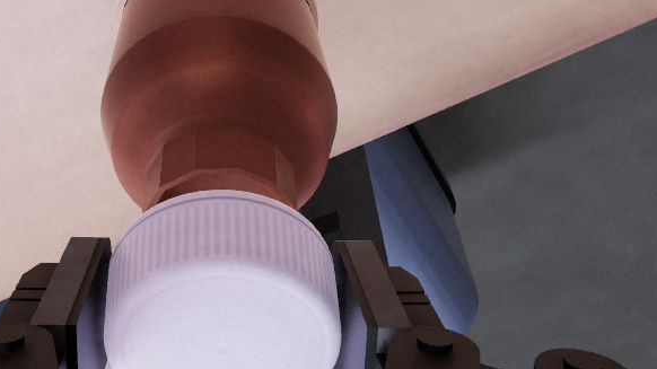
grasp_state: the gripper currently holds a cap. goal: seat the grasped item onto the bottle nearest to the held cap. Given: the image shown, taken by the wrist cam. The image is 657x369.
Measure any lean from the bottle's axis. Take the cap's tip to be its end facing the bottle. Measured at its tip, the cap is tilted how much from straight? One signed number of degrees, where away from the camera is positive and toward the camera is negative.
+2°
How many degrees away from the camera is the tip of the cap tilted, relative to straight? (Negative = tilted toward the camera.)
2°
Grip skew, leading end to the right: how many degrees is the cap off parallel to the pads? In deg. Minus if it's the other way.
0
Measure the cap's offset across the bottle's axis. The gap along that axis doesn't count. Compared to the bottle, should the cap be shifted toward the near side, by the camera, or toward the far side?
Toward the far side, 16.7 mm.
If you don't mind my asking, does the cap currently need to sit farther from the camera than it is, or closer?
farther
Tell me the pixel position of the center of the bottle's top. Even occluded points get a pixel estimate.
(220, 229)
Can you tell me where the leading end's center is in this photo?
(221, 273)
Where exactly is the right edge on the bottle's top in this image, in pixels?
(299, 229)
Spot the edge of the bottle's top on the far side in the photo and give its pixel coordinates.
(220, 284)
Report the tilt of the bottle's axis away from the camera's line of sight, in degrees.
42
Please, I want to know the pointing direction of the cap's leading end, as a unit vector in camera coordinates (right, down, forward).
[-0.02, -0.59, 0.81]
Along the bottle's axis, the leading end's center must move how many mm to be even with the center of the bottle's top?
30.5 mm
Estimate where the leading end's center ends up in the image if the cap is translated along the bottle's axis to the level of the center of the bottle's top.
(222, 171)
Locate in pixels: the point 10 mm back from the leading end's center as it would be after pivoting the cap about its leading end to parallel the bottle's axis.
(221, 313)
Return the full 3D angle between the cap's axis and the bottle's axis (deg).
2
